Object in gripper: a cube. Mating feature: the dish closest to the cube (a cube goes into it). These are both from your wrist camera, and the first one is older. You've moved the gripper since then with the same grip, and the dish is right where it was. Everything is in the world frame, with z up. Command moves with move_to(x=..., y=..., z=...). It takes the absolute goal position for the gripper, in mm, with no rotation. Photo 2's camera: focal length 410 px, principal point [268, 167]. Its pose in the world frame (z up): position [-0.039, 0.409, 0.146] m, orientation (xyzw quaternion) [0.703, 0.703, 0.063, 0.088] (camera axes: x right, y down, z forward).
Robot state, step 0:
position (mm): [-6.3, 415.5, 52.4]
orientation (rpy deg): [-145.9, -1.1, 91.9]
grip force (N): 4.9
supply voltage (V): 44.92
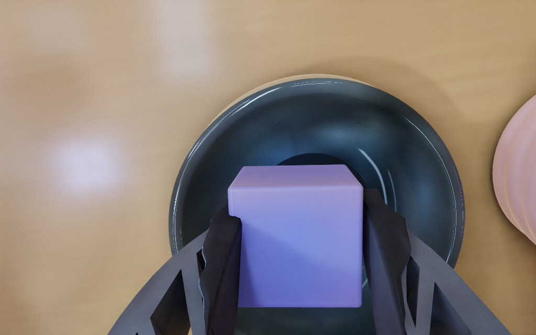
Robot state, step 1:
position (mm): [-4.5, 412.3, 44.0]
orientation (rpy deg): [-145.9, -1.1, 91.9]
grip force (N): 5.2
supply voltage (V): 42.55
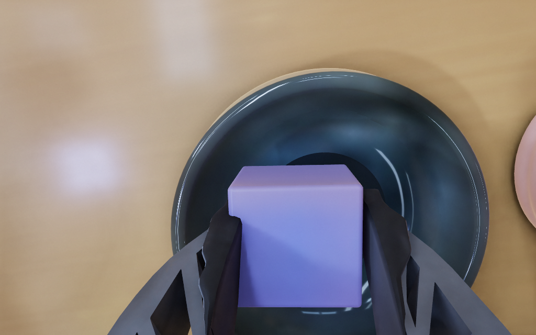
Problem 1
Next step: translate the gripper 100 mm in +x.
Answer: move_to(x=95.5, y=412.3, z=44.0)

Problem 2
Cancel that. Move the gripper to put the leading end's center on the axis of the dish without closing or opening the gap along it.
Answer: move_to(x=2.8, y=422.7, z=44.0)

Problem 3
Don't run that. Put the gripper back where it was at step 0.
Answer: move_to(x=-6.3, y=415.5, z=52.4)
